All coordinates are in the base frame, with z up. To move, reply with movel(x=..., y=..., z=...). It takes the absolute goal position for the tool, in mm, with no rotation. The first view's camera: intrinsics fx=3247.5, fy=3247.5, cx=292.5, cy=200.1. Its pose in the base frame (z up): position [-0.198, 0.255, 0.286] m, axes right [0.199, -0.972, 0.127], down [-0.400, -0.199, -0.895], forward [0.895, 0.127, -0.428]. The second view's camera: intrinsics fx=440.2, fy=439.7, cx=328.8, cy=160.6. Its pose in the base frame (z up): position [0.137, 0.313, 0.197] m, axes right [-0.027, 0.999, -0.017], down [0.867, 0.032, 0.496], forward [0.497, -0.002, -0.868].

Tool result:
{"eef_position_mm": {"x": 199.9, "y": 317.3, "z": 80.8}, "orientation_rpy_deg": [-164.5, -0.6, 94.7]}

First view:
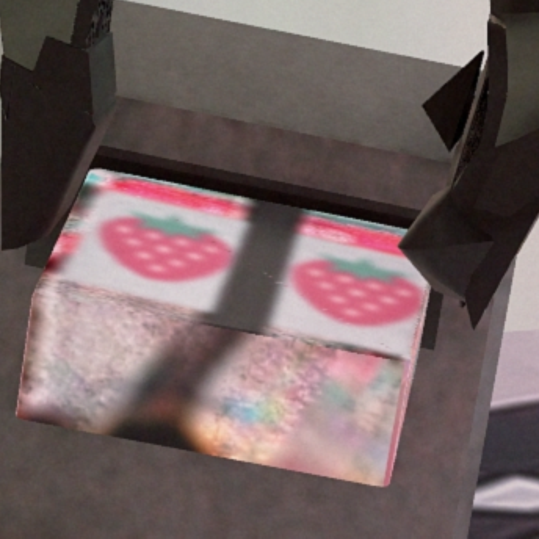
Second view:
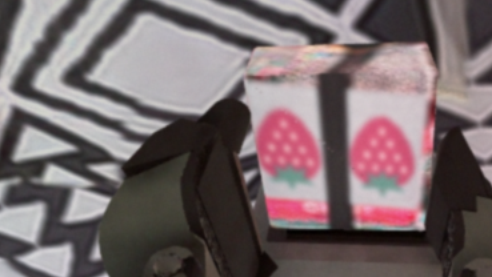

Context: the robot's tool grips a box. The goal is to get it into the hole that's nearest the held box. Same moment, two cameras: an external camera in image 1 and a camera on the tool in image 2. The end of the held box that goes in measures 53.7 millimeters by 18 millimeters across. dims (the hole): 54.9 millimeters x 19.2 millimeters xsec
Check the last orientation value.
[-164.5, -0.6, 94.7]
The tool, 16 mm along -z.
movel(x=199.9, y=317.3, z=64.8)
